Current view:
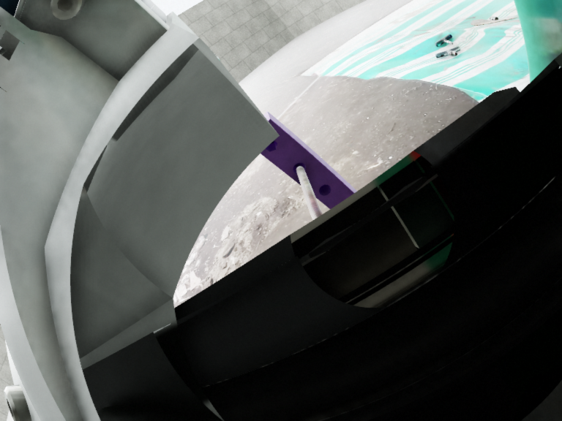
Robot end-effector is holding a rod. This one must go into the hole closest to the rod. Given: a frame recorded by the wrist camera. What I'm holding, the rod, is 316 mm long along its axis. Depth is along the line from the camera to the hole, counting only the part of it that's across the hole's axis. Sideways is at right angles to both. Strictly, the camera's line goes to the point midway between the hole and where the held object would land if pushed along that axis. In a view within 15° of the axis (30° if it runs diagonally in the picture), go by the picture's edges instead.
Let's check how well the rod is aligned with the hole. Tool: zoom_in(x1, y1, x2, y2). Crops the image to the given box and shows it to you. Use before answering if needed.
zoom_in(230, 130, 330, 230)
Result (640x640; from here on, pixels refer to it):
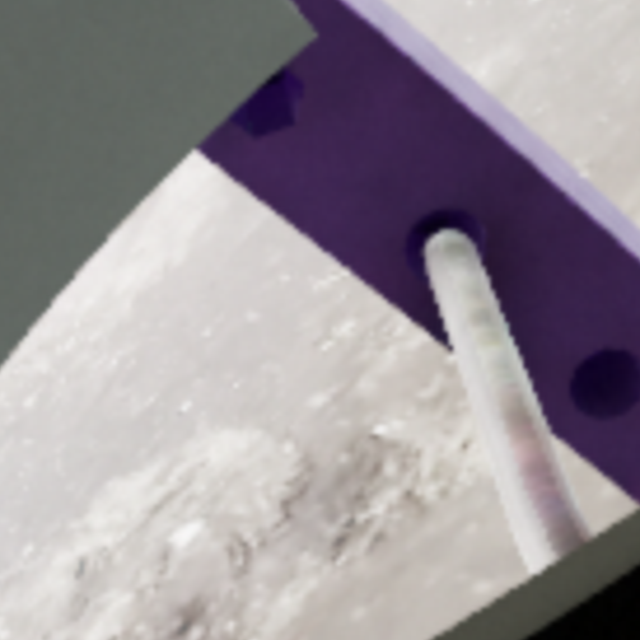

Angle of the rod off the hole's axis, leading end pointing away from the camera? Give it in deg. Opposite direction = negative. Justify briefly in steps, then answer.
Leading end at (446, 248)
50 mm back along its center line: (507, 397)
If it were straight, that would be at (520, 412)
The difference has a component of 19.3 px toward the camera
At about 7.03 px/mm, that's 19.3 / 7.03 = 2.7 mm
Its back end leans asin(2.7 / 50) = 3° that way, so its leading end points away from the camera
=> 3

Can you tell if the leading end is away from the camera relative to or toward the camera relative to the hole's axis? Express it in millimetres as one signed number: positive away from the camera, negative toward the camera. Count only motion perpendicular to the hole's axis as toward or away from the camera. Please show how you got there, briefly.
Leading end at (446, 248), hole at (446, 247)
Gap along the axis ≈ 0.6 mm
Pushed straight in, it lands at (446, 246)
Its miss has a component of 1.3 px toward the camera
Scale that way ≈ 6.12 px/mm
Offset = 1.3 / 6.12 = 0.2 mm
=> -0.2

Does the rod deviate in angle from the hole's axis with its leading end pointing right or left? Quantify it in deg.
1° right
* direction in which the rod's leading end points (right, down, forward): [-0.09, -0.49, 0.86]
